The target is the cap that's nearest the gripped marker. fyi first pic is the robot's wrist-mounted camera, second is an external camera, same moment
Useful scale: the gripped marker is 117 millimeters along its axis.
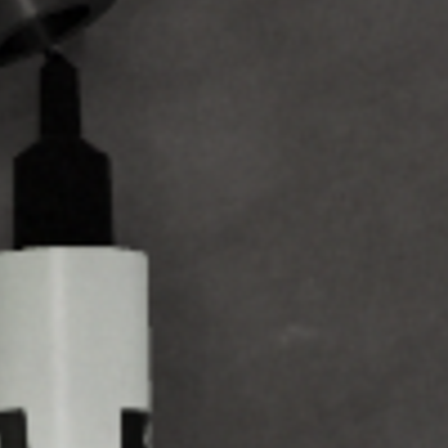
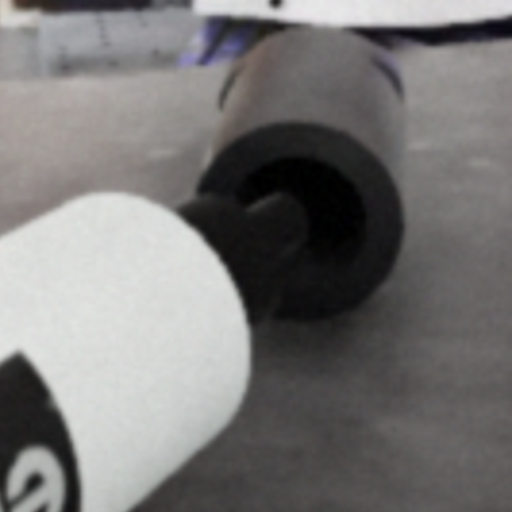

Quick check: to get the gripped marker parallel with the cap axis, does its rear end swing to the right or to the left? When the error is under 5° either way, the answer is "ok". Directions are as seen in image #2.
right
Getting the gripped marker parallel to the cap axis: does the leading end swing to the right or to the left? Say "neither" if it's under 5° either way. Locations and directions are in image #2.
left
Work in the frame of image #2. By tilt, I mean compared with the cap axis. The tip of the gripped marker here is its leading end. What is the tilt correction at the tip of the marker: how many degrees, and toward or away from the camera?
4° away from the camera
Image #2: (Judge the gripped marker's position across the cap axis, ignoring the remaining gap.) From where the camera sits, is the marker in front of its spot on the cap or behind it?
in front
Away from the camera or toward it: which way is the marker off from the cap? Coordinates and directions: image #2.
toward
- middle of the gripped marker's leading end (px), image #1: [57, 49]
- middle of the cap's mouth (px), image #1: [43, 31]
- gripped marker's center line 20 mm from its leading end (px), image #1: [63, 249]
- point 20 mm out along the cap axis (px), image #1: [132, 208]
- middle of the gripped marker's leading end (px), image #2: [297, 211]
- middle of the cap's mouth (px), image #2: [297, 223]
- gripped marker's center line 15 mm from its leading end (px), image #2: [186, 286]
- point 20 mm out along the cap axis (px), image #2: [277, 342]
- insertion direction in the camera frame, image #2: [0.05, -0.21, 0.98]
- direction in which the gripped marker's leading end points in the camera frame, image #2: [0.46, -0.20, 0.87]
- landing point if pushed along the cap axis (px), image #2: [300, 198]
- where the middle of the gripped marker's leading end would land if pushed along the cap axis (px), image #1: [44, 25]
